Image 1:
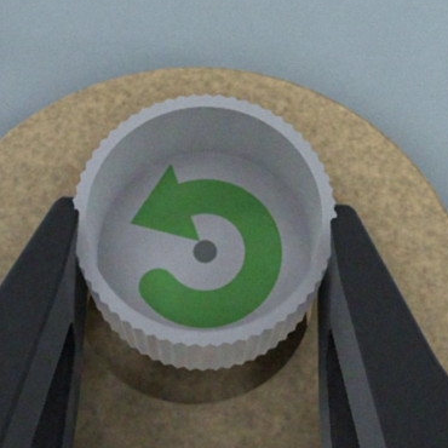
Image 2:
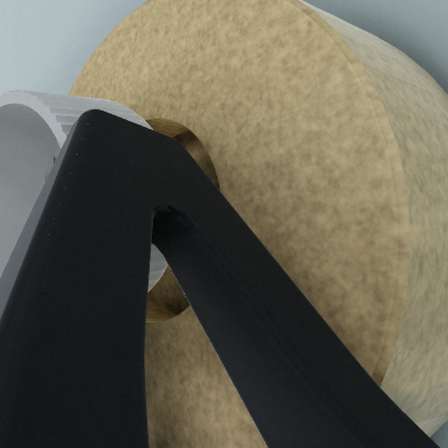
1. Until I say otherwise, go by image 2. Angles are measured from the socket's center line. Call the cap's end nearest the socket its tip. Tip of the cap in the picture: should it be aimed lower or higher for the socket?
lower

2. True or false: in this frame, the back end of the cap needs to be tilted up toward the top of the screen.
True

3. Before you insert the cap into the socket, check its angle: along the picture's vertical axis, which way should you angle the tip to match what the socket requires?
Down

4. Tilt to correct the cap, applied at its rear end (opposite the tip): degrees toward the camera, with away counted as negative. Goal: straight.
-6°

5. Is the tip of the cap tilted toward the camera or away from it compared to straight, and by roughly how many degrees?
Away from the camera, 6°

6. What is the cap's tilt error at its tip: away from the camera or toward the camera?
The tip is off by 6° away from the camera.

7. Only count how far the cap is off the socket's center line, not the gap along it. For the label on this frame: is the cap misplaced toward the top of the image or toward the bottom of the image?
Top
